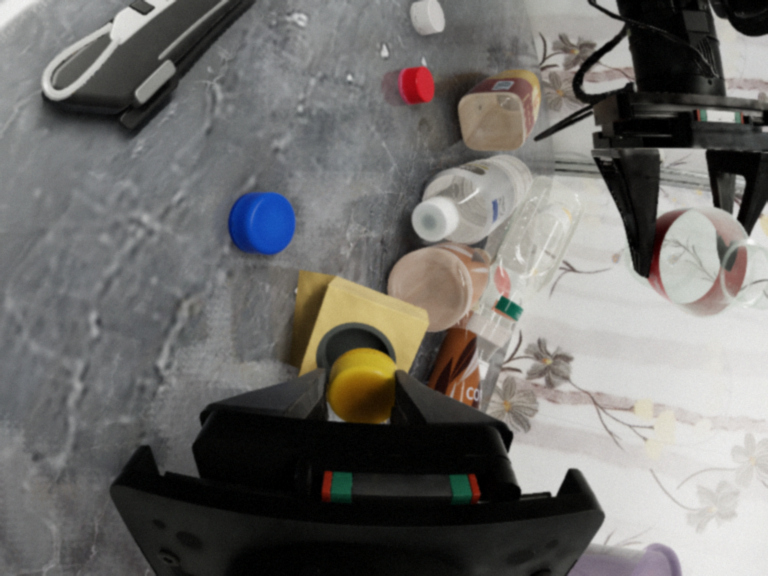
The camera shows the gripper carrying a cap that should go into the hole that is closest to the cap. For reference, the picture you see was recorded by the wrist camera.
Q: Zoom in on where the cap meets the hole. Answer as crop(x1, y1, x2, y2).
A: crop(290, 290, 450, 450)
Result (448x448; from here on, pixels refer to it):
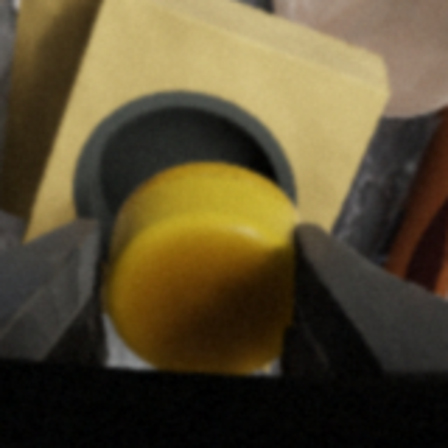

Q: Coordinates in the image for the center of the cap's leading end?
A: [208, 247]

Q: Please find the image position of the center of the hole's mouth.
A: [183, 198]

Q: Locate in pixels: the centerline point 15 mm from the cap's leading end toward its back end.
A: [207, 301]

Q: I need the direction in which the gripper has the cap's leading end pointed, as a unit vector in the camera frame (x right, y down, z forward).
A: [-0.03, -0.32, 0.95]

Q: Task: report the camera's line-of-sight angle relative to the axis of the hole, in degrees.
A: 23.3°

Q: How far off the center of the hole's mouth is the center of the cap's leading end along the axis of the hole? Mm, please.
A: 17.5 mm

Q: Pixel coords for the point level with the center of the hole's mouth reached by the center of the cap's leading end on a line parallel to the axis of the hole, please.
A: [218, 204]

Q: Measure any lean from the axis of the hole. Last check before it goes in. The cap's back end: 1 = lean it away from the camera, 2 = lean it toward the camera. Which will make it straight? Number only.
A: 2

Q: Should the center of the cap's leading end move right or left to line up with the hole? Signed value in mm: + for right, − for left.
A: -6.1

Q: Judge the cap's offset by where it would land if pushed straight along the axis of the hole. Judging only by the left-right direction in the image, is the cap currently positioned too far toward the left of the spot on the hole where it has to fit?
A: No

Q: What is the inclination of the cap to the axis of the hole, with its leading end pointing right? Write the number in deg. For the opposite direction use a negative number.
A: -5.9

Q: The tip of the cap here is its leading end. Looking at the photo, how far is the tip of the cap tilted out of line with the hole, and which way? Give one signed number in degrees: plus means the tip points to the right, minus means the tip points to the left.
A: -5.9°

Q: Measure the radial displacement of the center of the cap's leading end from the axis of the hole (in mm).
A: 6.1 mm
